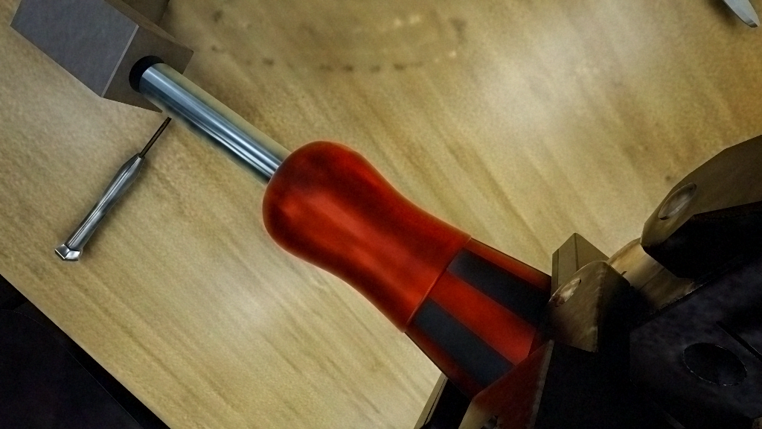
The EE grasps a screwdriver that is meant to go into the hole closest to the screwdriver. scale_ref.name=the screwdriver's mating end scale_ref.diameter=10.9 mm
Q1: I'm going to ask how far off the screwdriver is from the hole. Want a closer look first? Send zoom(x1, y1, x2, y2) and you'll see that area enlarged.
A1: zoom(60, 0, 250, 190)
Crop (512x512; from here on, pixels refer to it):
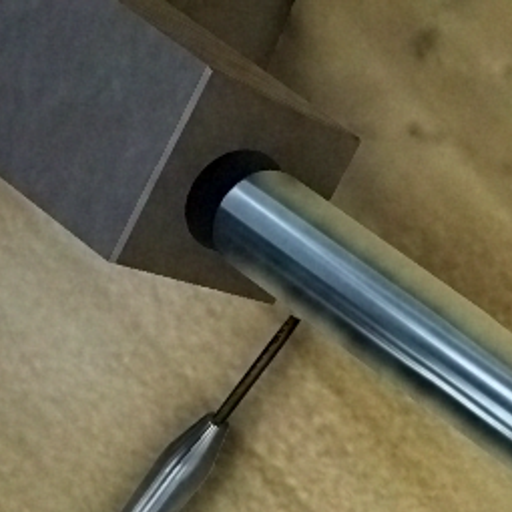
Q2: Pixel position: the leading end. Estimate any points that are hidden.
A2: [258, 218]
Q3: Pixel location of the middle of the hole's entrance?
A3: [237, 201]
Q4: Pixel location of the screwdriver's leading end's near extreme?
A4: [223, 192]
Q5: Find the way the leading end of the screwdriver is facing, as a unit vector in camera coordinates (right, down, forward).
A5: [-0.80, -0.56, 0.23]
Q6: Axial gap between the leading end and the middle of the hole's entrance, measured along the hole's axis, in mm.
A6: 5.3 mm
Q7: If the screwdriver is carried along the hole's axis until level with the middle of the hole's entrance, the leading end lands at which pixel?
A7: [223, 191]
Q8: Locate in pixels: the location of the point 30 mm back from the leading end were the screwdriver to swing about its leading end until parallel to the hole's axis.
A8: [475, 379]
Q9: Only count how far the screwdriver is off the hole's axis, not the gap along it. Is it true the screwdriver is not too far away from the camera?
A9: Yes
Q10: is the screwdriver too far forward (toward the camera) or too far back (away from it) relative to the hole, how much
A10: too far forward, 2.2 mm
